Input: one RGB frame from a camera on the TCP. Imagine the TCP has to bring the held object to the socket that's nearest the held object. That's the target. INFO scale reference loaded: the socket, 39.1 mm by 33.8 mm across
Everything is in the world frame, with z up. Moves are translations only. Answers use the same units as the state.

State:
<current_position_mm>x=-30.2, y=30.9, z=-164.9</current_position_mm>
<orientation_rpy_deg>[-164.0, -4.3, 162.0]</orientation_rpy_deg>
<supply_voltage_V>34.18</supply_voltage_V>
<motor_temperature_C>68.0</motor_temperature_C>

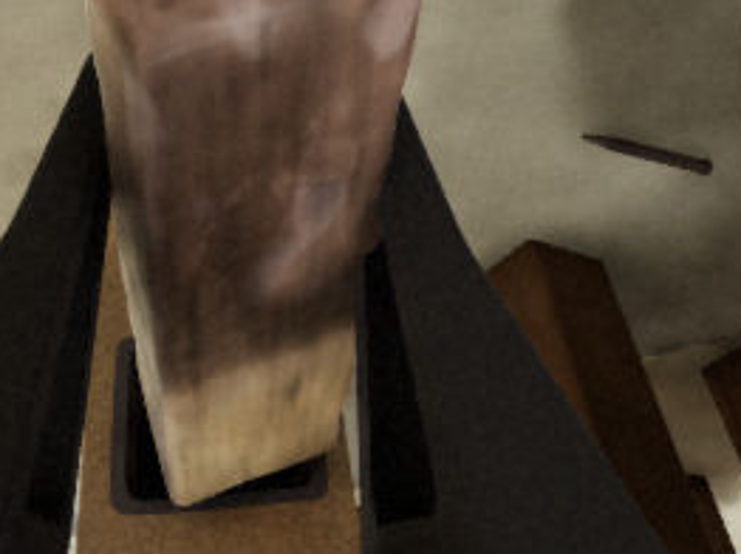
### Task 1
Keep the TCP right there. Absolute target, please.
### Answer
x=-30.2, y=30.9, z=-164.9
